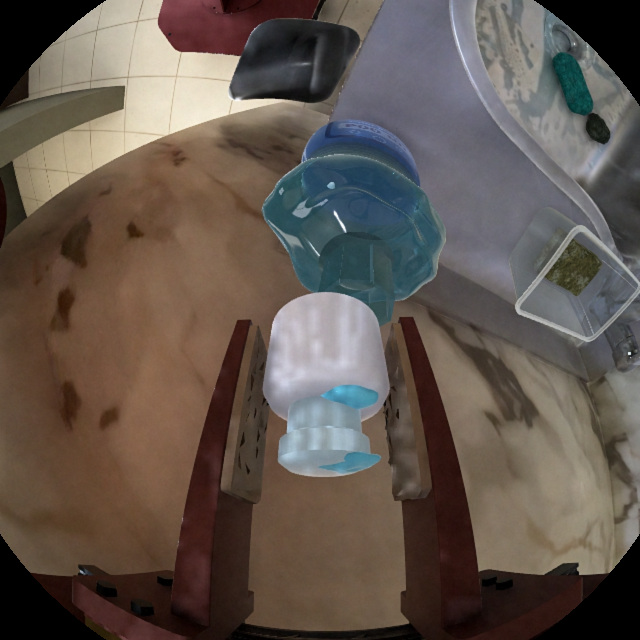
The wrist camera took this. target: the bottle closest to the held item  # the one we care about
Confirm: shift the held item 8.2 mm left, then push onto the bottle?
Not yet. That move goes the wrong way. Swing the held item's rear end 7° left and 5° away from the camera, pivoting on its leading end. Shift the held item 8.2 mm right. Then slide it straight on.
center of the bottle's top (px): (355, 308)
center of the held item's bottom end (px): (325, 334)
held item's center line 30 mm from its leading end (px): (326, 433)
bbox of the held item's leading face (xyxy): [272, 292, 378, 366]
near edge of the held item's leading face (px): (327, 292)
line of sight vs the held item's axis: 47°
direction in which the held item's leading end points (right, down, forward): [0.00, -0.70, 0.72]
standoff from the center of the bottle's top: 12.0 mm
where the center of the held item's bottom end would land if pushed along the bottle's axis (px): (330, 304)
